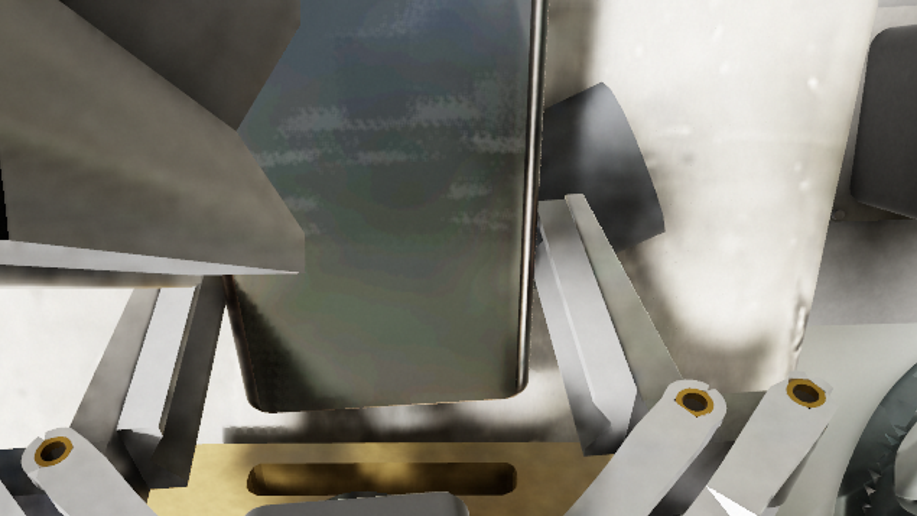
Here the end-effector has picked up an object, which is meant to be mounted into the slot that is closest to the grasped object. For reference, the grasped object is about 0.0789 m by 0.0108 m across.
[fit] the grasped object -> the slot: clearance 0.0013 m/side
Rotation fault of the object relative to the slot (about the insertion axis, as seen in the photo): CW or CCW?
CCW

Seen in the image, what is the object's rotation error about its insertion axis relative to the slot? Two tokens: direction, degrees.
anticlockwise 5

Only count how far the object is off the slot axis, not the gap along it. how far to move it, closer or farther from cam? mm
closer, 2.6 mm

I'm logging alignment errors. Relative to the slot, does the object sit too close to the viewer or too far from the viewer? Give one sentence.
It sits too far from the viewer.

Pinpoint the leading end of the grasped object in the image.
(388, 397)

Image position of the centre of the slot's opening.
(380, 478)

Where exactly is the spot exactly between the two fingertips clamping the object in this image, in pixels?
(375, 211)

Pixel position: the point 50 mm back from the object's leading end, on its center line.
(375, 238)

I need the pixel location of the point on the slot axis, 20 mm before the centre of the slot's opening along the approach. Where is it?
(375, 427)

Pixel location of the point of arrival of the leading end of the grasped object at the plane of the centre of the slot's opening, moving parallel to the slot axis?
(394, 471)

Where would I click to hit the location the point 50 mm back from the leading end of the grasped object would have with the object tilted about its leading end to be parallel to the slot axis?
(375, 237)

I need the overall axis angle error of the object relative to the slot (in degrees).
1°

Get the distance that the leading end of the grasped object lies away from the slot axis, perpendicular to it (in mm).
5.2 mm
